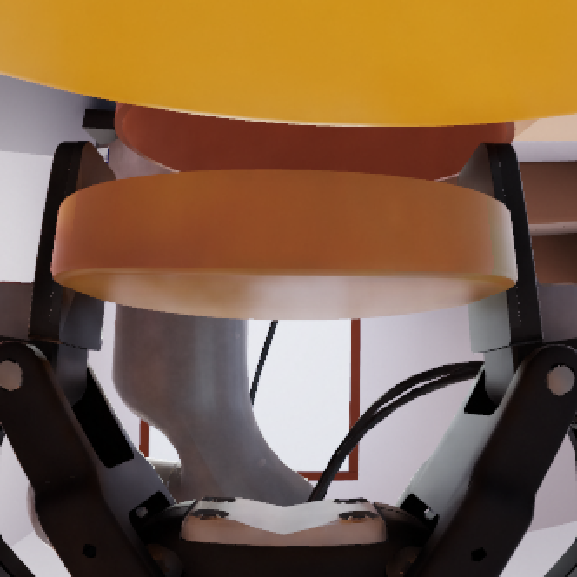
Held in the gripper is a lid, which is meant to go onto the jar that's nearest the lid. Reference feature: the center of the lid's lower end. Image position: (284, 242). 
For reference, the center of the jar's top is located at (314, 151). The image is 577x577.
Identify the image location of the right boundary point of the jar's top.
(503, 152)

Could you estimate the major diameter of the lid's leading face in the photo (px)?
451 px

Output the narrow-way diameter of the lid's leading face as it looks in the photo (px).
105 px

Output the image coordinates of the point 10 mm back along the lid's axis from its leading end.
(284, 297)

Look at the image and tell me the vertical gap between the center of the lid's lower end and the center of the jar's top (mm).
17 mm

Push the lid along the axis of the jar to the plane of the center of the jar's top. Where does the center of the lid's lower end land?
(287, 151)

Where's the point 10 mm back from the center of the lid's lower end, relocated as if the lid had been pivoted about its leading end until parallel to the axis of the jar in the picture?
(283, 297)

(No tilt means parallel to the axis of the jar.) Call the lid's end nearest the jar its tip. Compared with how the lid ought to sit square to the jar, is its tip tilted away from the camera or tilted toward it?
Away from the camera

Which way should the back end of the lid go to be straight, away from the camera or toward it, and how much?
Away from the camera, 5 degrees.

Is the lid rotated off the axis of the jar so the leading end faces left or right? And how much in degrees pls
Left, 1 degree

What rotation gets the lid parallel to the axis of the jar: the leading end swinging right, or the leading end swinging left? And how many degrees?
Right, 1 degree

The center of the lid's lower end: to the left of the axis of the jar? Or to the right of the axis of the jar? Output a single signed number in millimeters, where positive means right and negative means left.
-5

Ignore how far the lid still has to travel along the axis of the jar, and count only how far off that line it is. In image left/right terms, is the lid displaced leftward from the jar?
Yes
